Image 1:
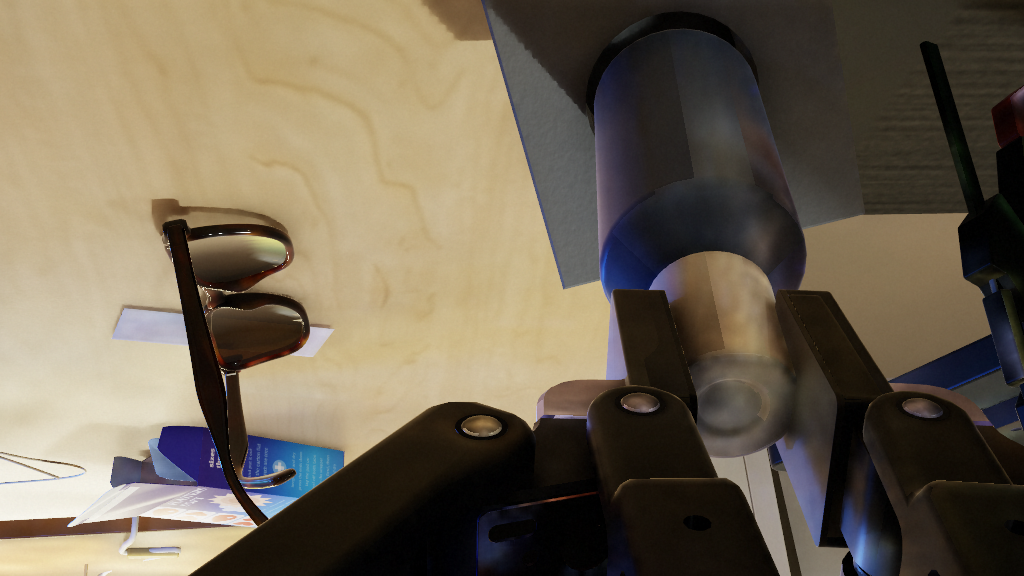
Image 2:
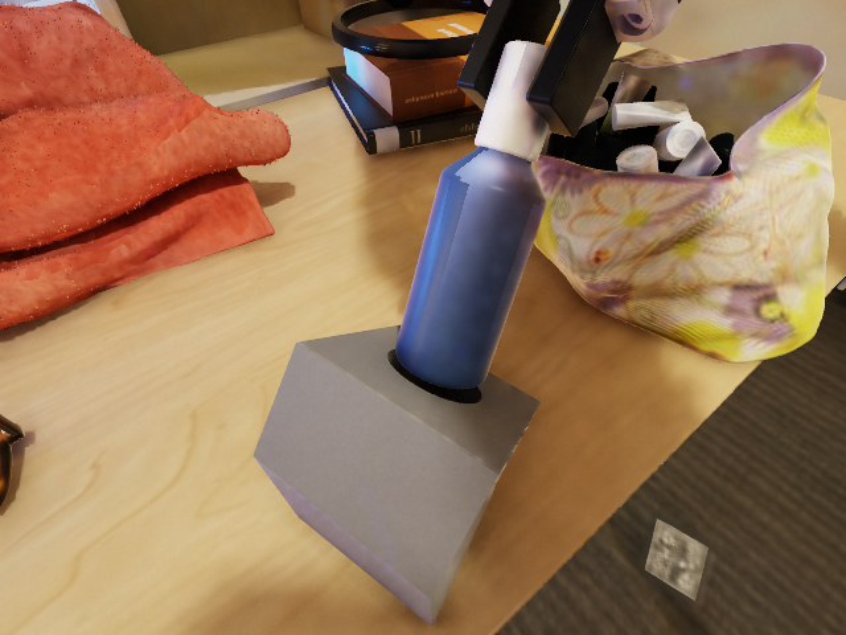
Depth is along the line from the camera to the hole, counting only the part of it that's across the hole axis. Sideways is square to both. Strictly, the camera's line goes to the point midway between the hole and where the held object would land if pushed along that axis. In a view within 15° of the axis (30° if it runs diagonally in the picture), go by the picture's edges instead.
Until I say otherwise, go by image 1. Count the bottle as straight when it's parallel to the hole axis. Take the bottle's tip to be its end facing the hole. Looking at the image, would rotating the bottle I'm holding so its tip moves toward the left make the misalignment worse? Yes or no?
No
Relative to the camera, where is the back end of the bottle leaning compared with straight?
Away from the camera
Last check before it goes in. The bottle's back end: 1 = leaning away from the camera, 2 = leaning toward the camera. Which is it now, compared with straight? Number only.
1
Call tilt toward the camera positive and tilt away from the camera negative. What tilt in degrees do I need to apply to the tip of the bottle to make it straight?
-8.3°
